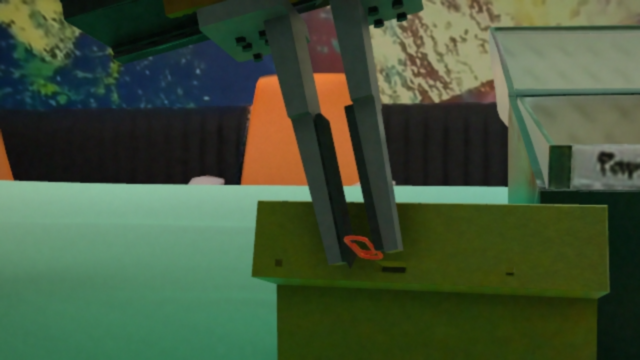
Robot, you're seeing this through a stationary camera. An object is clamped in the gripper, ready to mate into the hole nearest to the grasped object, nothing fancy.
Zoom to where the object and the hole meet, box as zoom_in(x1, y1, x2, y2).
zoom_in(320, 210, 420, 310)
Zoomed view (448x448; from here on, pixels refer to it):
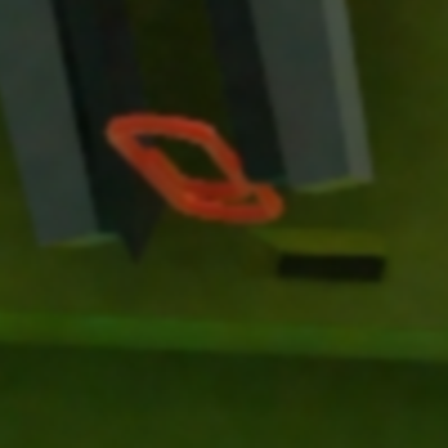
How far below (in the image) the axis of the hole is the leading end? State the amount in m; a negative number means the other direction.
-0.002
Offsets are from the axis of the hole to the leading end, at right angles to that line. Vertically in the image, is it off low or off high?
High
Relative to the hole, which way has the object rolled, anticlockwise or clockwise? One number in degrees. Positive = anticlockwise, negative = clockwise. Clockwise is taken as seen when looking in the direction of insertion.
-1
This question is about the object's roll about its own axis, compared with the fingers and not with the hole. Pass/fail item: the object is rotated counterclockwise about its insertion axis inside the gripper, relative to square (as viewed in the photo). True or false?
False
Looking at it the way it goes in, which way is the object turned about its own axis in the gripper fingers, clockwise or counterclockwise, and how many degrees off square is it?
15° clockwise
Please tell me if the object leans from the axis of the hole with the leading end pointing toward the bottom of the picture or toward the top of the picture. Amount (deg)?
Down, 5°
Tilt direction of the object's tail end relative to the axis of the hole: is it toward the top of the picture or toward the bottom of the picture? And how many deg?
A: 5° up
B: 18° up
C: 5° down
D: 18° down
A
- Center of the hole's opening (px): (312, 254)
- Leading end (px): (238, 215)
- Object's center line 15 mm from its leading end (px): (196, 167)
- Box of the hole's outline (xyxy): [239, 227, 386, 282]
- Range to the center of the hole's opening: 23.6 cm
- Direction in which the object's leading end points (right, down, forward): [0.25, 0.31, 0.92]
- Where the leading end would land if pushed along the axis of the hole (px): (251, 225)
